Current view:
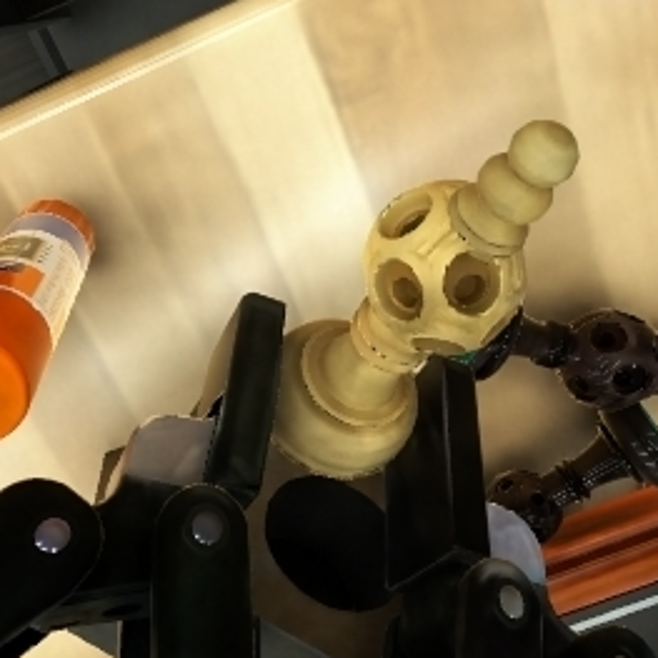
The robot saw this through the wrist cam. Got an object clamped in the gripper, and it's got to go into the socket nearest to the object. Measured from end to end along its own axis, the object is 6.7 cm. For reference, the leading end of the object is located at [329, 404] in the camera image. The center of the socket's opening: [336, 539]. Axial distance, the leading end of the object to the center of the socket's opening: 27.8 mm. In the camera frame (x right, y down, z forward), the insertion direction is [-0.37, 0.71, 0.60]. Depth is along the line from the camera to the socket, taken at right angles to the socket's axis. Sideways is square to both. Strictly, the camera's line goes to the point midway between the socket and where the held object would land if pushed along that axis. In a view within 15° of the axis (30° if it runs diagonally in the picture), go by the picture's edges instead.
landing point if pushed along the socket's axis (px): [272, 496]
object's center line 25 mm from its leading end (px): [388, 331]
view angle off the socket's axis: 44 degrees
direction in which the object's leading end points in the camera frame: [-0.30, 0.50, 0.81]
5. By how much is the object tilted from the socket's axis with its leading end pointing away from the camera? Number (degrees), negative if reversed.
17
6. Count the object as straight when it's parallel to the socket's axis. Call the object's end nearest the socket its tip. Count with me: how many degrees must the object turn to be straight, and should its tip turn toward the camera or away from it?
17 degrees, toward the camera.
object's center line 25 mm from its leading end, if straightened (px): [394, 300]
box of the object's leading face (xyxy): [251, 333, 405, 482]
